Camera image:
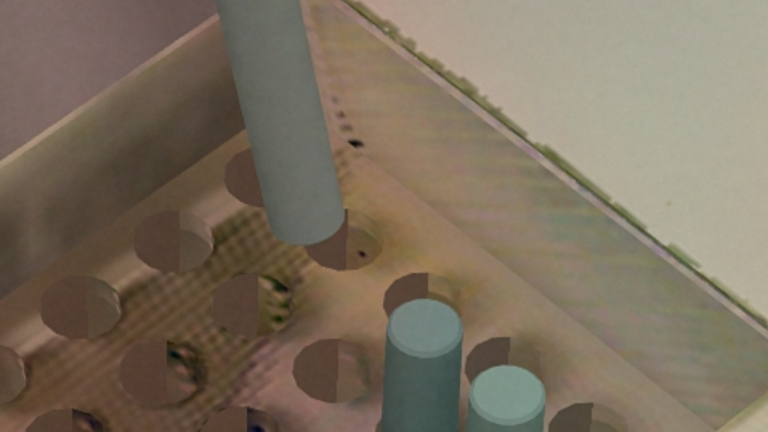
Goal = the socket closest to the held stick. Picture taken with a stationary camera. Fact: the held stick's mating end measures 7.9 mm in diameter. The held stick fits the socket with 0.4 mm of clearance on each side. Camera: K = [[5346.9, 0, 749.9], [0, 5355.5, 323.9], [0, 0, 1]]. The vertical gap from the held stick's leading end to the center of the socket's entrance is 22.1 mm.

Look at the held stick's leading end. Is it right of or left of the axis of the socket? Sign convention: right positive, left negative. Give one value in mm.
-3
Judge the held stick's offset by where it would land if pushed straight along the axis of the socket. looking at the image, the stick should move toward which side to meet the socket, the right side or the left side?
the right side
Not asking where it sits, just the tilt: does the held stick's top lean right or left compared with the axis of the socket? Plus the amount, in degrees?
11° left
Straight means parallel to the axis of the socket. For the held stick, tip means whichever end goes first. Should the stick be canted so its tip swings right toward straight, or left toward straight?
Left
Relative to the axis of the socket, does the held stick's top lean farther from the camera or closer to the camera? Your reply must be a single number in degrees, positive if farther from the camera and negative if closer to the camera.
8
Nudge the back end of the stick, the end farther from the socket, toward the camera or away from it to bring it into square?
Toward the camera
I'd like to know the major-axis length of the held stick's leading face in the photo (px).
75
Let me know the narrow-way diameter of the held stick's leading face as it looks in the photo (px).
48
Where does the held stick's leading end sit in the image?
(308, 223)
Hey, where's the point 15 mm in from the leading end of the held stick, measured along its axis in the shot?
(283, 113)
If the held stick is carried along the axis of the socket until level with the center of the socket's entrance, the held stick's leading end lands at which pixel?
(304, 358)
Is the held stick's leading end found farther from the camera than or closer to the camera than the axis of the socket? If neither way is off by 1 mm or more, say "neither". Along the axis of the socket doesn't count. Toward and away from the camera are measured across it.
Farther
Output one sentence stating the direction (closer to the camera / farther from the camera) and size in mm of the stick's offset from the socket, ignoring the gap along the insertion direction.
The stick is 2 mm farther from the camera.
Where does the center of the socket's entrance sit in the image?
(333, 370)
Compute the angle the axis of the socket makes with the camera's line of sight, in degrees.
39
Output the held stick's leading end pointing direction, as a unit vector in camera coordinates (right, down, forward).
[0.12, 0.73, 0.67]
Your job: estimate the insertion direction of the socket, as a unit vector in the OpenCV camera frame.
[-0.08, 0.64, 0.77]
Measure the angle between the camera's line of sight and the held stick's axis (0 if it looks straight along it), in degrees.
50
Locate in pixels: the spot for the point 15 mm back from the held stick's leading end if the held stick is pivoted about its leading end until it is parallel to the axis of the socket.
(311, 126)
